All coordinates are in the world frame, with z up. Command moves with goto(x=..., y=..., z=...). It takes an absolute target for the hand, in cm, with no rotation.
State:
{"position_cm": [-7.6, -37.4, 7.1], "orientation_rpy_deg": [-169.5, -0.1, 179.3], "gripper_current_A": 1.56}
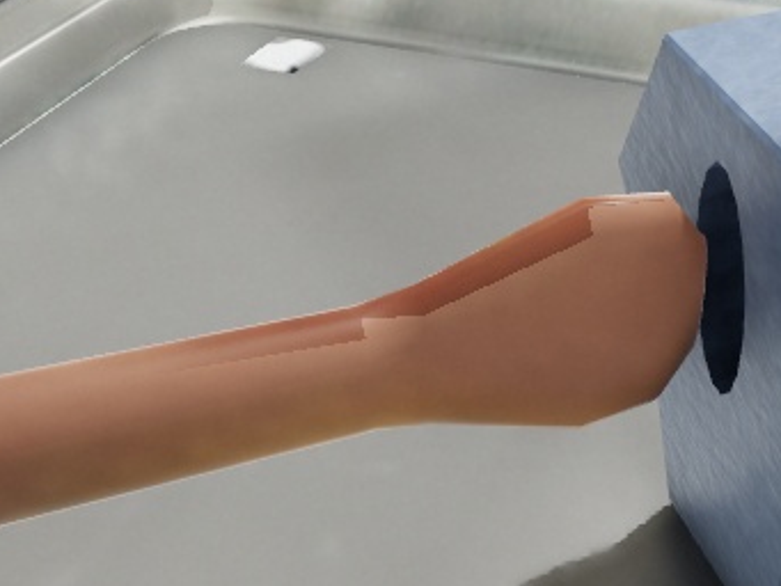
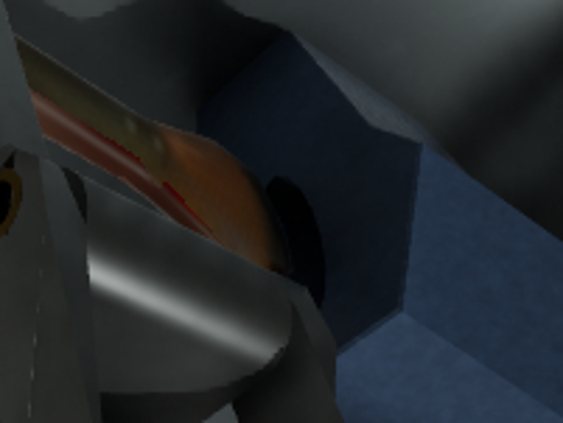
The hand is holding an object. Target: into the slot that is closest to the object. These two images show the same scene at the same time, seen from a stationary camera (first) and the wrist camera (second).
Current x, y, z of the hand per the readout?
[-7.6, -37.4, 7.1]
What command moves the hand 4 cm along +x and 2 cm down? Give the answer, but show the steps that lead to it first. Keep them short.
Now at [-7.6, -37.4, 7.1]
Move by [4.0, 0.0, -2.0]
x: -7.6 + 4.0 = -3.6
y: -37.4 + 0.0 = -37.4
z: 7.1 - 2.0 = 5.1
Answer: goto(x=-3.6, y=-37.4, z=5.1)
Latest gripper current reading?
1.56 A
